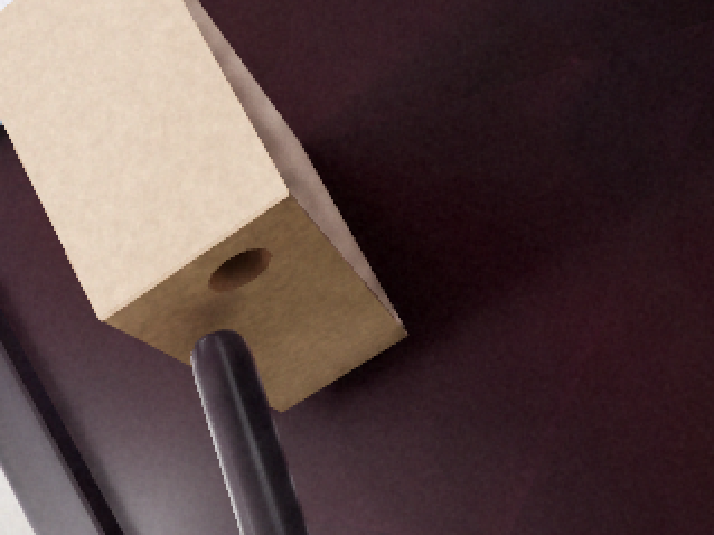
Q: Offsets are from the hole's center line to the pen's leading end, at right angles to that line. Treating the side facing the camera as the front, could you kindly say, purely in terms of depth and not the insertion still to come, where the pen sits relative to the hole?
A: Behind it
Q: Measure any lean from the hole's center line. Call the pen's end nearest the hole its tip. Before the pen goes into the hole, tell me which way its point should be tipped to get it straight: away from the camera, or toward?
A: Toward
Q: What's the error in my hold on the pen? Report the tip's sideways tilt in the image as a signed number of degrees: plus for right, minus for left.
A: 9.4°
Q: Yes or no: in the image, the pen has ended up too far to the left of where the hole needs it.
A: Yes
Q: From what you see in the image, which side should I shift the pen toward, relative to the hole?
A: The right
